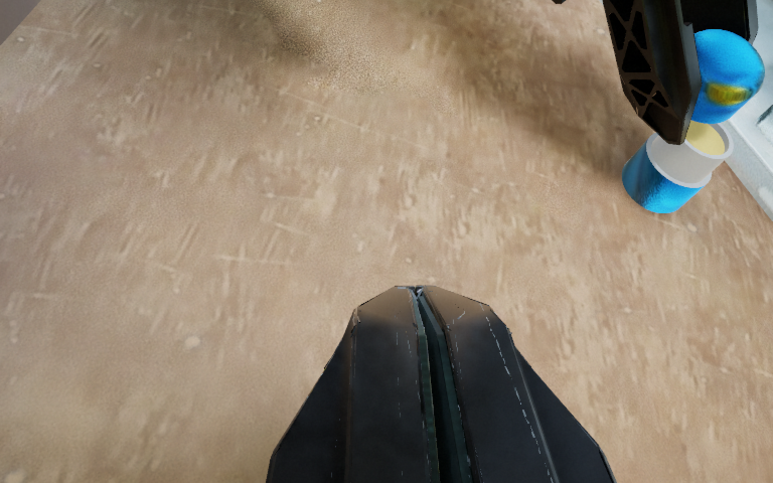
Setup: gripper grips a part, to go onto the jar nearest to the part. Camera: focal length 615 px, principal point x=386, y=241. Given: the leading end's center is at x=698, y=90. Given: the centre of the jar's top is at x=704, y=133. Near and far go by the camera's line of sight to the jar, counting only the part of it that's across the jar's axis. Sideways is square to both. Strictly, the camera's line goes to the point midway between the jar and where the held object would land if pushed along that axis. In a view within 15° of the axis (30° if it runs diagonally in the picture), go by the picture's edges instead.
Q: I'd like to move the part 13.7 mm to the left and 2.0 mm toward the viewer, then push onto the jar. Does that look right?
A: Not yet. That move goes the wrong way. Tilt the part's upper end 11° away from the viewer, pivoting on its leading end. Move the part 13.7 mm to the right and 2.0 mm toward the viewer. Then slide it straight on.
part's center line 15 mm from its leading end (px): x=720, y=67
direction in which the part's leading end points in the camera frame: [-0.11, 0.39, 0.92]
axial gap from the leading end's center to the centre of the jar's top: 12.2 mm
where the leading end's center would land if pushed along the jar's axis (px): x=679, y=111
